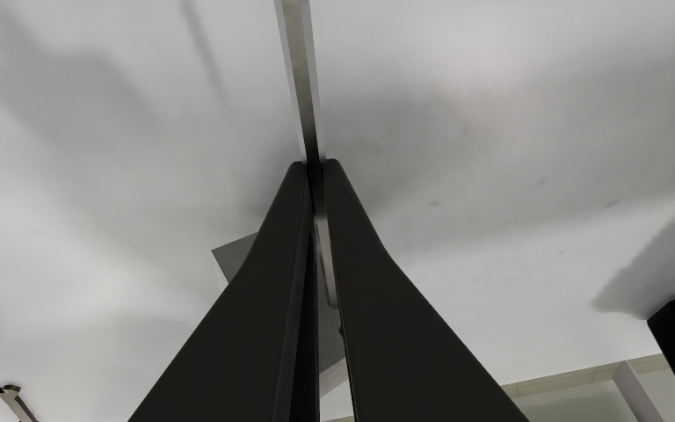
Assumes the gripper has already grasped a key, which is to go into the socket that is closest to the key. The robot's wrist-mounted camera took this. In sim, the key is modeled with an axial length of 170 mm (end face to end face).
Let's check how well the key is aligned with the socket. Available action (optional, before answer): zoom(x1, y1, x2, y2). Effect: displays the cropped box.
zoom(280, 250, 390, 360)
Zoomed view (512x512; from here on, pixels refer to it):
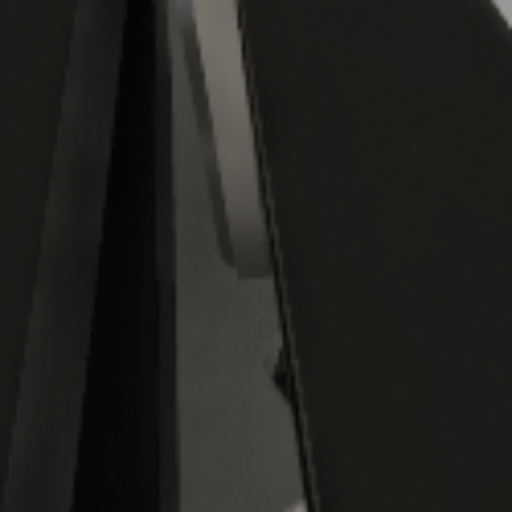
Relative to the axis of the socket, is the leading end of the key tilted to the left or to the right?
Right
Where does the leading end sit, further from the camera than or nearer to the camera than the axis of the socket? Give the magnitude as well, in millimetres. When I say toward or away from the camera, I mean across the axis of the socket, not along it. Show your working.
Leading end at (251,252), socket at (323,359)
Gap along the axis ≈ 13.2 mm
Pushed straight in, it lands at (236,330)
Its miss has a component of 6.0 px further from the camera
Scale that way ≈ 10.66 px/mm
Offset = 6.0 / 10.66 = 0.6 mm
Answer: 0.6 mm further
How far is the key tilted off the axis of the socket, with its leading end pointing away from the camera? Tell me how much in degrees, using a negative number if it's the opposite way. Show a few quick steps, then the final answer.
Leading end at (251,252)
30 mm back along its center line: (225,69)
If it were straight, that would be at (294,27)
The difference has a component of 52.8 px nearer to the camera
At about 11.86 px/mm, that's 52.8 / 11.86 = 4.5 mm
Its back end leans asin(4.5 / 30) = 9° that way, so its leading end points further from the camera
Answer: 9
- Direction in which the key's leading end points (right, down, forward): [0.05, 0.61, 0.79]
